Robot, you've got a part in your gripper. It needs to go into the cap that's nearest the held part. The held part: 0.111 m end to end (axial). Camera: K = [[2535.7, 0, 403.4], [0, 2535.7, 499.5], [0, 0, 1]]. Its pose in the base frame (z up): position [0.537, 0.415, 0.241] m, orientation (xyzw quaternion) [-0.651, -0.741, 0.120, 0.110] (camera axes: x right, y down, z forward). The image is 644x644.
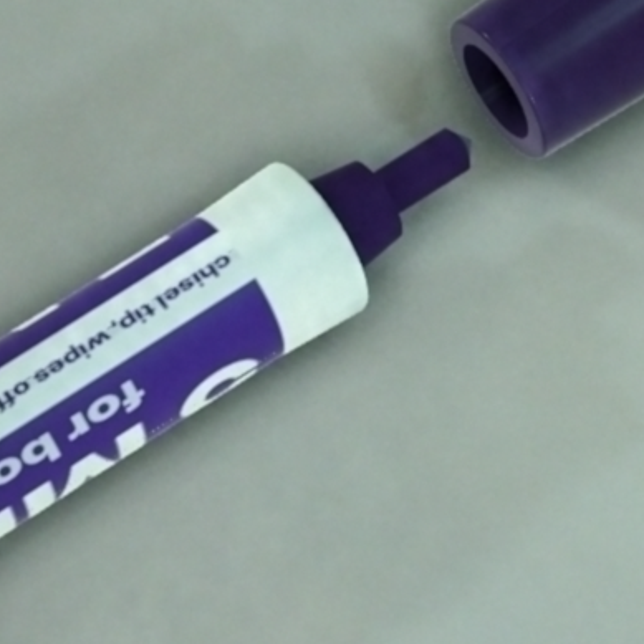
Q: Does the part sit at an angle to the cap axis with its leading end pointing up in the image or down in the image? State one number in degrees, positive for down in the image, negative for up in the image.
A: 1
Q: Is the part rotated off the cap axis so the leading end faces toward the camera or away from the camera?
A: Away
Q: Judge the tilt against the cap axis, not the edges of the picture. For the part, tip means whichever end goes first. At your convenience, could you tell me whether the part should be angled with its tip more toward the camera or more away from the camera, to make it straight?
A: Toward
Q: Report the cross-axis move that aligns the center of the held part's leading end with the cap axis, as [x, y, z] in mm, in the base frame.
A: [-1.8, -1.7, 1.1]
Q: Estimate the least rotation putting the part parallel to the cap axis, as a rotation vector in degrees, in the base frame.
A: [3, 3, 0]
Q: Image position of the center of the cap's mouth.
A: x=495, y=91
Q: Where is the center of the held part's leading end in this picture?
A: x=471, y=139
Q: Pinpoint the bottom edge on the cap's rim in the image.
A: x=525, y=138
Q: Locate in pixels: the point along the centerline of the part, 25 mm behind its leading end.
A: x=271, y=266
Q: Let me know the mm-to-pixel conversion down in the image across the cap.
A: 9.8
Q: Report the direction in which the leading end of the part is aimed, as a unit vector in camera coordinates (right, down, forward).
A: [0.80, -0.54, 0.25]
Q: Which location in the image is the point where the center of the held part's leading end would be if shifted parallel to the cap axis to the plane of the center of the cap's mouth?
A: x=509, y=113
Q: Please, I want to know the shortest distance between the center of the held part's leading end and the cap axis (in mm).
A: 3
